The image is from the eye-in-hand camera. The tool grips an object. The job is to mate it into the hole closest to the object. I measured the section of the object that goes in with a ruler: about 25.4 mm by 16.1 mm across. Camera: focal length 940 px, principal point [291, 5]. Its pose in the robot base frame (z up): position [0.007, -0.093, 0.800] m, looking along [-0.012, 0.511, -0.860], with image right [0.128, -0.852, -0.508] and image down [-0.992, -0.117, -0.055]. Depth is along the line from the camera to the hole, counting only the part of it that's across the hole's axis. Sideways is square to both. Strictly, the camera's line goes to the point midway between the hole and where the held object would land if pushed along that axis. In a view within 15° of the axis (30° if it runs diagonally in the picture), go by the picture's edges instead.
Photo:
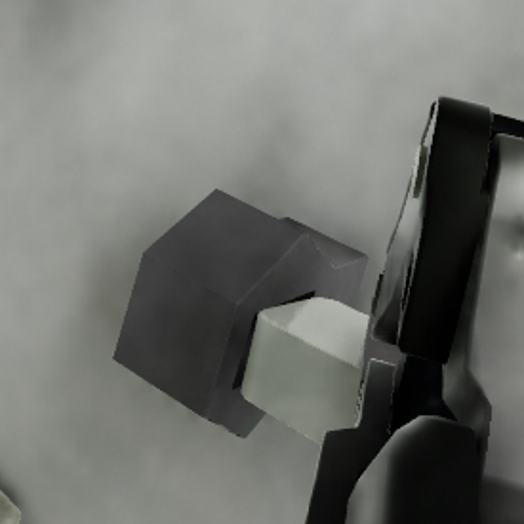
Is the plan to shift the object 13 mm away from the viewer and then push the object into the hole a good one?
No. Tilt the object's rear end 9° away from the viewer, pivoting on its leading end. Then make that move, and guide it straight in.
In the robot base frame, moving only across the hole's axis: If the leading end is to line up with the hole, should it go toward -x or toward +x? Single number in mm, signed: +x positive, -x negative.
-6
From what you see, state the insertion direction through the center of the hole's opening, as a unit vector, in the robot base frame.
[0.17, 0.99, 0.00]
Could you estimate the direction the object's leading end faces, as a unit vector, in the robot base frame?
[0.08, 0.99, -0.14]
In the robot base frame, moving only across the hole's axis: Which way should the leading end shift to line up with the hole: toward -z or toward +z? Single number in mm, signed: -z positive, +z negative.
+12
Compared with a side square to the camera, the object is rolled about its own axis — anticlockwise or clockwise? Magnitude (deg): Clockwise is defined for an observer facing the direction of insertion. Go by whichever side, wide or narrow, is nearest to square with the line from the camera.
Anticlockwise, 25°
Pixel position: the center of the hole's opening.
[275, 337]
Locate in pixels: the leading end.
[279, 340]
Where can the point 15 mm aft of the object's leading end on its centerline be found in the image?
[338, 372]
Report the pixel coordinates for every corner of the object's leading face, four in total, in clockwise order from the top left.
[252, 310], [320, 295], [304, 368], [234, 390]
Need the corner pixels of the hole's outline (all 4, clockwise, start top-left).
[254, 313], [316, 289], [295, 359], [231, 391]
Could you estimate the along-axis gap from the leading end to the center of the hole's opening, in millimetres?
7 mm
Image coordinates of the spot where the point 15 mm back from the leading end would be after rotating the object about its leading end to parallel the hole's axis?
[342, 375]
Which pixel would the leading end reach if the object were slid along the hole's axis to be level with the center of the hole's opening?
[253, 325]
